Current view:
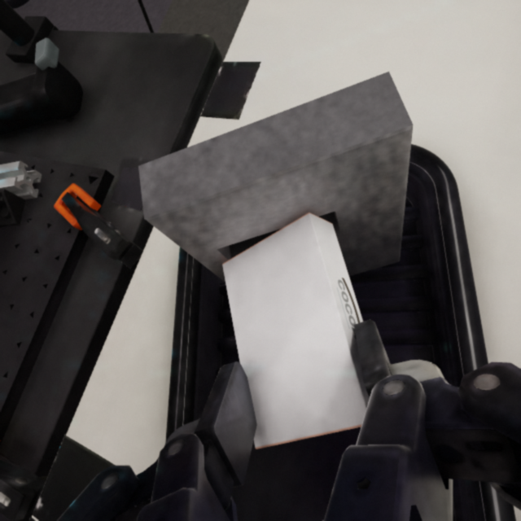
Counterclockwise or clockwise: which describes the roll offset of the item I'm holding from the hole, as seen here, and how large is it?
Counterclockwise, 25°.
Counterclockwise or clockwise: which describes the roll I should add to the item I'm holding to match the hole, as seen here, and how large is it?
Clockwise, 25°.
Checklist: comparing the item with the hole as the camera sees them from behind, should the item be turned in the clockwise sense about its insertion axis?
Yes
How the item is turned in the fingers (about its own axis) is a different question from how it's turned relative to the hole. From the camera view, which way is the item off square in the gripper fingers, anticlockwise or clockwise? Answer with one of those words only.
anticlockwise
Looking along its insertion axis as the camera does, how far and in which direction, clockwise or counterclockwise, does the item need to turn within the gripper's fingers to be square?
It needs to turn 20° clockwise in the fingers.
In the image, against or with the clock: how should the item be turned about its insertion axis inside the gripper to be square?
with the clock
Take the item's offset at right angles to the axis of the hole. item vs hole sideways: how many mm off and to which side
2.4 mm, left
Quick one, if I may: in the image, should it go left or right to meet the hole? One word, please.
right
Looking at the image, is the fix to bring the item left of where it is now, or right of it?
The fix is to bring it right.
